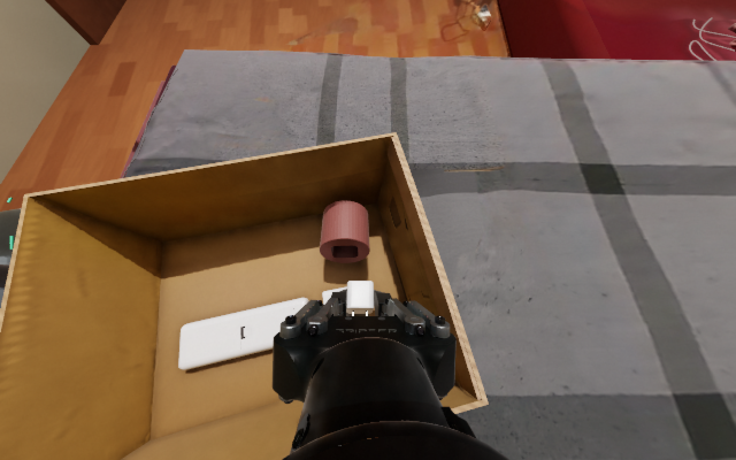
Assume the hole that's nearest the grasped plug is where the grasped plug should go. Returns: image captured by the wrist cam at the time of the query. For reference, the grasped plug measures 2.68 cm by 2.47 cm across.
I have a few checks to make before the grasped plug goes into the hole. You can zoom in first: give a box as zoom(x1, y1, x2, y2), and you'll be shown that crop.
zoom(300, 230, 420, 350)
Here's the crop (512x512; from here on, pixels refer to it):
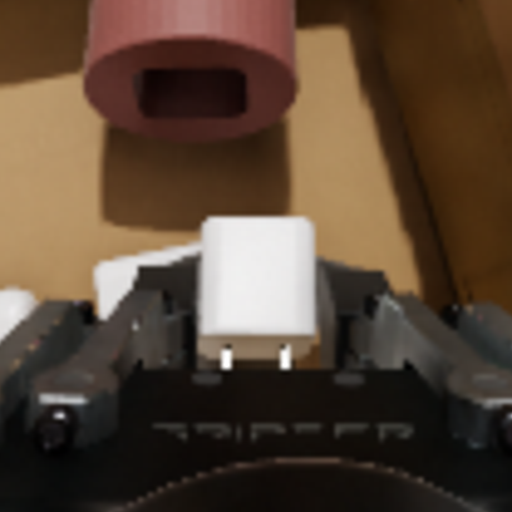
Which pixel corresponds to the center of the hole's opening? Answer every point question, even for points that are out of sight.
[191, 94]
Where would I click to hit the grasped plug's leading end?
[256, 230]
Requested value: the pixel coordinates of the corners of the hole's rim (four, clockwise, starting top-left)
[128, 69], [246, 66], [249, 117], [141, 120]
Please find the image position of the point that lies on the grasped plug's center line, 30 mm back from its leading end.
[255, 359]
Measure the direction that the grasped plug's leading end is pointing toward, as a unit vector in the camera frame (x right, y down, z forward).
[-0.01, -0.84, 0.55]
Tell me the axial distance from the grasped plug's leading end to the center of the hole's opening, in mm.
32.2 mm
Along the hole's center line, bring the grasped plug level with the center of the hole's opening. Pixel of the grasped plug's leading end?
[254, 113]
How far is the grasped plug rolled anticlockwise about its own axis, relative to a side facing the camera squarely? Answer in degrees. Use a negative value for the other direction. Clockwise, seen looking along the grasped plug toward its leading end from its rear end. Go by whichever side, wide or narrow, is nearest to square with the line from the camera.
-3
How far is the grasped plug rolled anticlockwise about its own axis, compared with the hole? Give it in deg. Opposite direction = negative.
-4
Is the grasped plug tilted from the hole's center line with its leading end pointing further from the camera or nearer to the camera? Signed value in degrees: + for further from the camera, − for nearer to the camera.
-2
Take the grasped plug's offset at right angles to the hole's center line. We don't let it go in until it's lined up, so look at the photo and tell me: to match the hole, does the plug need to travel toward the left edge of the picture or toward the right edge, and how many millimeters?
Toward the left edge, 16.2 mm
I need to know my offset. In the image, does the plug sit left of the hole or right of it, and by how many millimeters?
Right of it, 16.2 mm
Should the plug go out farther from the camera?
No
